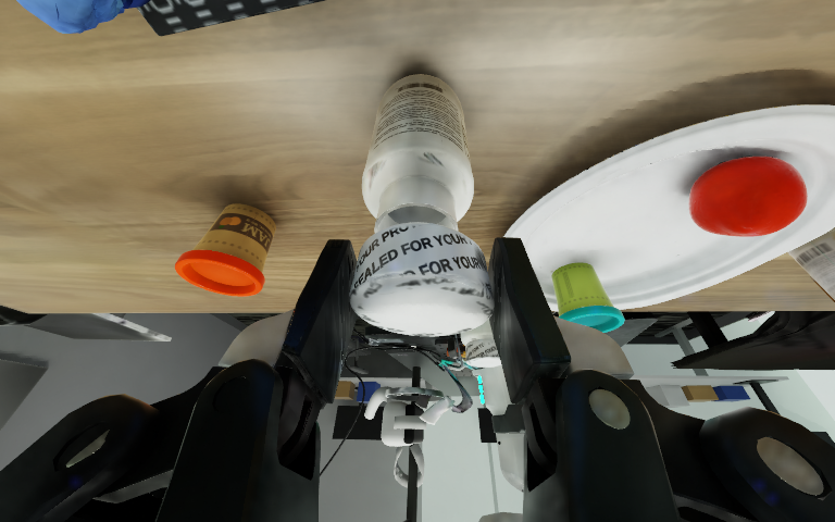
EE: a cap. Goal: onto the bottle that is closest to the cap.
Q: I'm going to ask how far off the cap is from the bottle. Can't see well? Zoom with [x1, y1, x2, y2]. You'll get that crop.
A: [300, 130, 540, 370]
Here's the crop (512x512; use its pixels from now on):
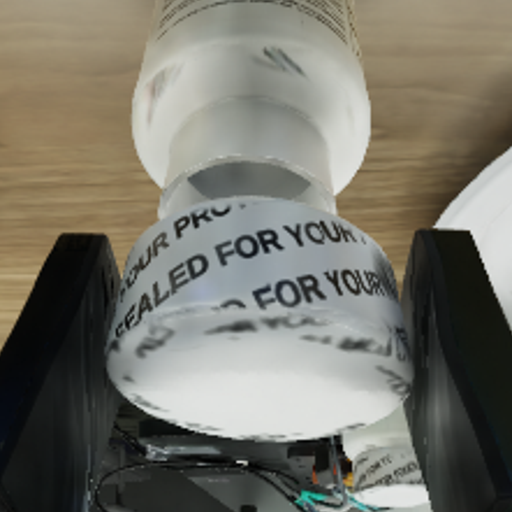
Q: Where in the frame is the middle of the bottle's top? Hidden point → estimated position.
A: (247, 222)
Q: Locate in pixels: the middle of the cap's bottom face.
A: (259, 283)
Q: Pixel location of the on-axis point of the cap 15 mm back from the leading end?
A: (256, 379)
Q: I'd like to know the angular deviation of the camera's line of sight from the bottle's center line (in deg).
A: 50 deg
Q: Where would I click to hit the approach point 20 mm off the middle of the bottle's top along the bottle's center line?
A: (244, 323)
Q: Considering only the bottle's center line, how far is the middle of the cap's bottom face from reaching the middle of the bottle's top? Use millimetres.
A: 17.4 mm
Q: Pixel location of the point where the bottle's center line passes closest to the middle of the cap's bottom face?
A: (244, 308)
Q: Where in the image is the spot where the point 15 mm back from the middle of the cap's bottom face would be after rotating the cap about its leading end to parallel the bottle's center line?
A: (258, 380)
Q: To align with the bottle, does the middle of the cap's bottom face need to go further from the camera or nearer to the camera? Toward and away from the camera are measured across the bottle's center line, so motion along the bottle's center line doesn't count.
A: further
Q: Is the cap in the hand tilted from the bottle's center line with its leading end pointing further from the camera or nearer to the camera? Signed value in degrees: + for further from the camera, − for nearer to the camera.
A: 1
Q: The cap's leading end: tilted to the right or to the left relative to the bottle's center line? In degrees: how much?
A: right, 1 deg
